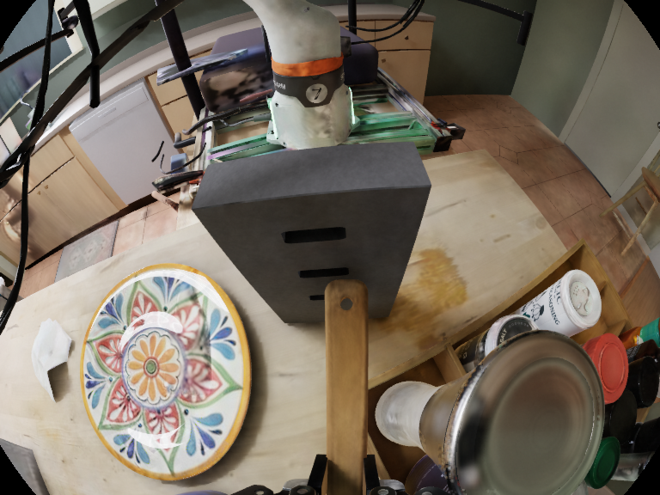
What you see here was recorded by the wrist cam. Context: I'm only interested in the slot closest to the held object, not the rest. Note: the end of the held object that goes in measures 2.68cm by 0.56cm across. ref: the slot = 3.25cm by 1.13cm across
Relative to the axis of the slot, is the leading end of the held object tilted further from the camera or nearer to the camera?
nearer
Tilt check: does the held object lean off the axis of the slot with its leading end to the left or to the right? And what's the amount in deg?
3° right
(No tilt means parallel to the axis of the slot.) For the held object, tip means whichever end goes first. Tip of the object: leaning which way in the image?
Right
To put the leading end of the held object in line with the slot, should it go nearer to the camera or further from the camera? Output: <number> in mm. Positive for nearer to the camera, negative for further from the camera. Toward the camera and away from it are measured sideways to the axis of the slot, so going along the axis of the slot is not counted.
-1
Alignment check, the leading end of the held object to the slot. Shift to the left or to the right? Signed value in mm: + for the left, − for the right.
+14
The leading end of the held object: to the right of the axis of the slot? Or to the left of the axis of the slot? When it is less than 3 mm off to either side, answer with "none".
right
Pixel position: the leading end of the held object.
(346, 280)
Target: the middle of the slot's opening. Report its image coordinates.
(323, 273)
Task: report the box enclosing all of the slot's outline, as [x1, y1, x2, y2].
[297, 267, 348, 278]
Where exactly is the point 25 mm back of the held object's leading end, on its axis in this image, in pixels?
(346, 319)
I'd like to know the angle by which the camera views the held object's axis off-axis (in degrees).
73
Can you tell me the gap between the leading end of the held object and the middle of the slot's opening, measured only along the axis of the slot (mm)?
6
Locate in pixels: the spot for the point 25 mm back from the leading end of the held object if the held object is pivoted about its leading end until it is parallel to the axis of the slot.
(348, 318)
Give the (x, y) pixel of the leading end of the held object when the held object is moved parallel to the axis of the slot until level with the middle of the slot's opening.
(345, 271)
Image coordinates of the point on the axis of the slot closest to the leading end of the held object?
(323, 282)
